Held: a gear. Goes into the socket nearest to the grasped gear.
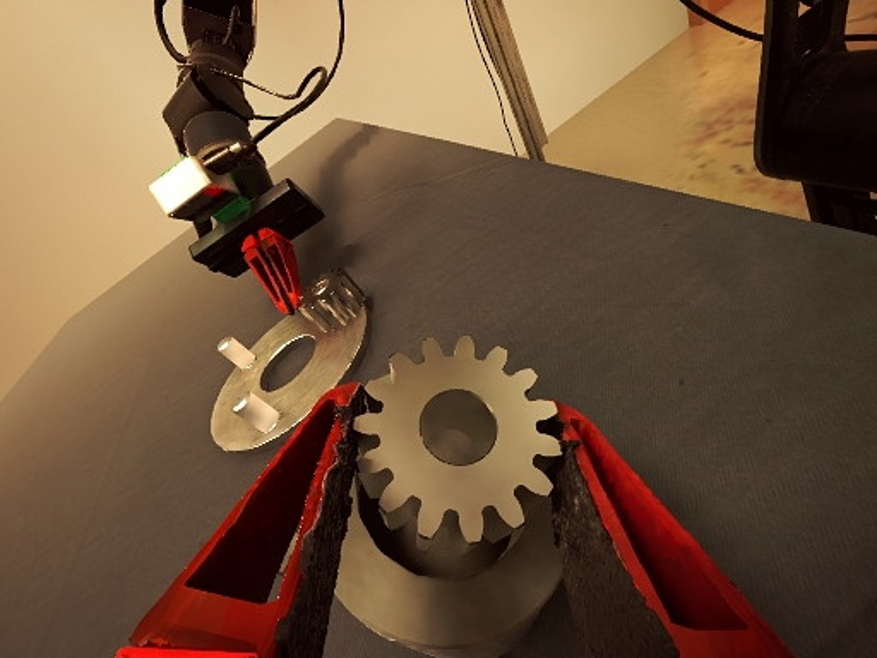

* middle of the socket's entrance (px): (444, 477)
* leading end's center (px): (449, 458)
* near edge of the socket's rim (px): (414, 574)
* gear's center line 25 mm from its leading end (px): (458, 425)
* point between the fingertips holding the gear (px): (451, 415)
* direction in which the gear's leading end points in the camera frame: [-0.05, 0.53, 0.84]
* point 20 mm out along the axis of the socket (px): (452, 449)
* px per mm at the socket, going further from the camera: 3.6
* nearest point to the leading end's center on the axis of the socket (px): (449, 461)
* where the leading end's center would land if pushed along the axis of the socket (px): (444, 474)

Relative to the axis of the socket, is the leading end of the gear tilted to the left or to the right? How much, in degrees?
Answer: 0°

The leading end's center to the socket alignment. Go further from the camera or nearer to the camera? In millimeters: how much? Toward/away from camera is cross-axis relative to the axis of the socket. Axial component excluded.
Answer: nearer, 0.7 mm

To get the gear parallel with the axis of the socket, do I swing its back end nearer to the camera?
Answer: no
